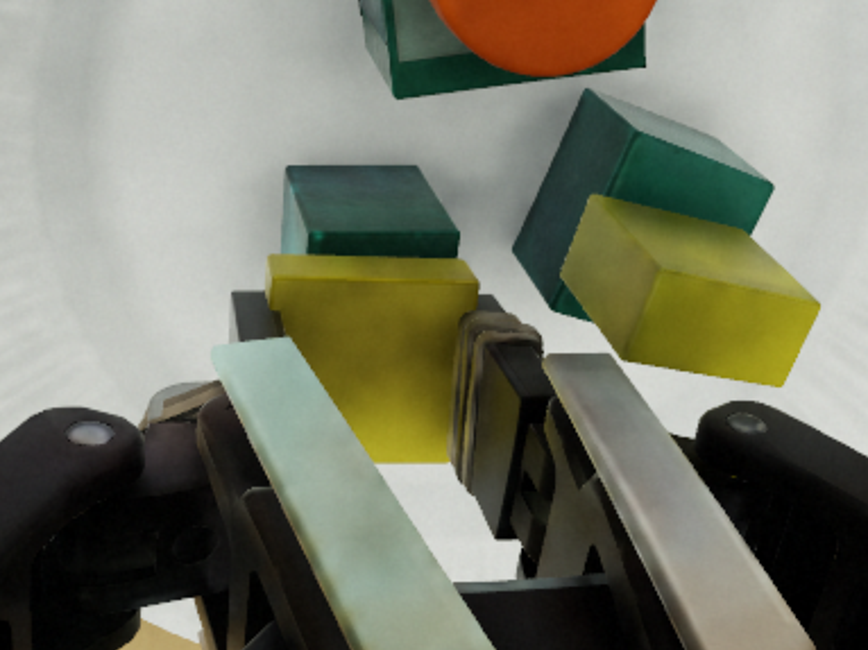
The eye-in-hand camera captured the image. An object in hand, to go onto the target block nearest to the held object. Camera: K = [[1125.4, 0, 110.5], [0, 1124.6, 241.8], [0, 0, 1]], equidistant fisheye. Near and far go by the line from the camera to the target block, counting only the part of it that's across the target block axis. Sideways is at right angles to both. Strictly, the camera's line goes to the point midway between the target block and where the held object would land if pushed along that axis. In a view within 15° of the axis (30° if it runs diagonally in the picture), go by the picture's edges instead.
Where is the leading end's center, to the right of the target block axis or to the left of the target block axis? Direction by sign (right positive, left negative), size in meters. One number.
-0.004

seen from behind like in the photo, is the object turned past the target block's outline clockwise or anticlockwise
clockwise

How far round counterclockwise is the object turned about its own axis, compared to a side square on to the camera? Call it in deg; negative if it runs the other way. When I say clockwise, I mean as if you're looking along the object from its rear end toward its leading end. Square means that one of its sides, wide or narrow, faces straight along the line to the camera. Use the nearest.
-24

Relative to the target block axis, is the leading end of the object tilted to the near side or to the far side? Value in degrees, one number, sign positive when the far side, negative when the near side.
5

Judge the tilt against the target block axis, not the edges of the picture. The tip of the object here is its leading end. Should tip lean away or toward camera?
toward

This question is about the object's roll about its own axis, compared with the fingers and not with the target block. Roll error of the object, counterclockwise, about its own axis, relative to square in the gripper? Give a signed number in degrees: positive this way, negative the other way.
-1

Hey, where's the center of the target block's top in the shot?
x=376, y=333

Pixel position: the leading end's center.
x=357, y=348

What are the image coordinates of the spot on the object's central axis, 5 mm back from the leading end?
x=362, y=362

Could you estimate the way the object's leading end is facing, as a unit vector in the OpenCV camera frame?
[0.04, -0.36, 0.93]

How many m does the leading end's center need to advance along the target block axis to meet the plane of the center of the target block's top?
0.003 m

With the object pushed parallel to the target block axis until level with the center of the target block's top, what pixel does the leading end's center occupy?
x=354, y=339

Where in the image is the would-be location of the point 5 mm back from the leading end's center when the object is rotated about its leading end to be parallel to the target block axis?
x=363, y=364
